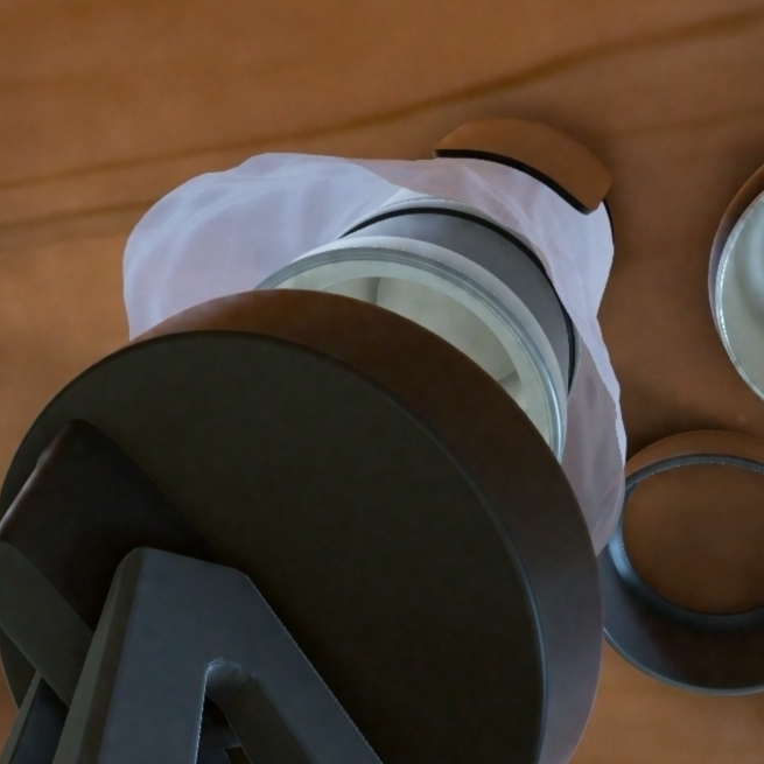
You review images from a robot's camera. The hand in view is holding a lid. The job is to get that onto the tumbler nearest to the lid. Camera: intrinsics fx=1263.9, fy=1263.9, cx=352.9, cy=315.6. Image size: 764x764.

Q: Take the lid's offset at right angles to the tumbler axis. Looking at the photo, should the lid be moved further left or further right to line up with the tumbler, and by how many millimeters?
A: Further left, 12.0 mm

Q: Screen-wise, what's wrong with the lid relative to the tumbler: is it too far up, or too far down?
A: It's too far up on the screen.

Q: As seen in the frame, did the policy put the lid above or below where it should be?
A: Above

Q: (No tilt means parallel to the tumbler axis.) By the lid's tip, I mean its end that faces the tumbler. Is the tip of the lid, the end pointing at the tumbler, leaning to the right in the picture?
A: Yes

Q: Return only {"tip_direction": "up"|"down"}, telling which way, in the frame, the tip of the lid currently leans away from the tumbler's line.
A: {"tip_direction": "down"}
